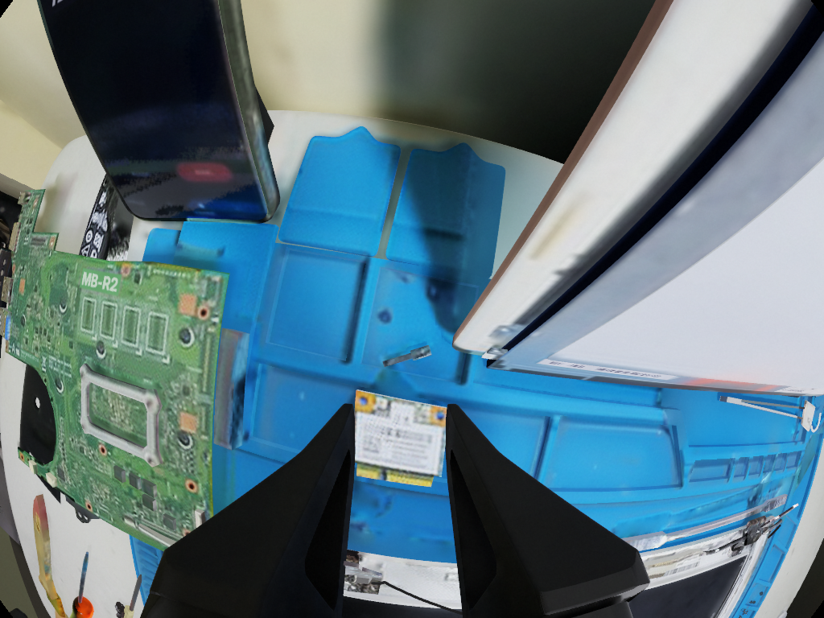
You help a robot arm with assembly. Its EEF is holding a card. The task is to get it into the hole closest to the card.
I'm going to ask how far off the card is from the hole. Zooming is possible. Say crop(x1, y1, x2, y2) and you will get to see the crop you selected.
crop(180, 118, 680, 618)
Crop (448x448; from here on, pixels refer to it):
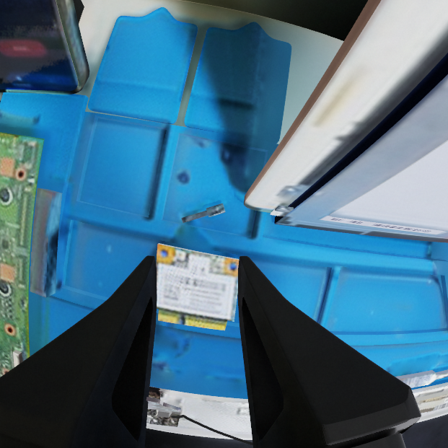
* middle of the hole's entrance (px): (194, 284)
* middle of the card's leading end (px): (195, 287)
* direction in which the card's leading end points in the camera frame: [-0.02, 0.16, 0.99]
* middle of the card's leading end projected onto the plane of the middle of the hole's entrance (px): (195, 284)

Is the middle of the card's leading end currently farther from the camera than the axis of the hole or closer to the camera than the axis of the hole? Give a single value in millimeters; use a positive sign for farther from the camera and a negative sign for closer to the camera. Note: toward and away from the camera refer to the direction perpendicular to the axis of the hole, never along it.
-0.3
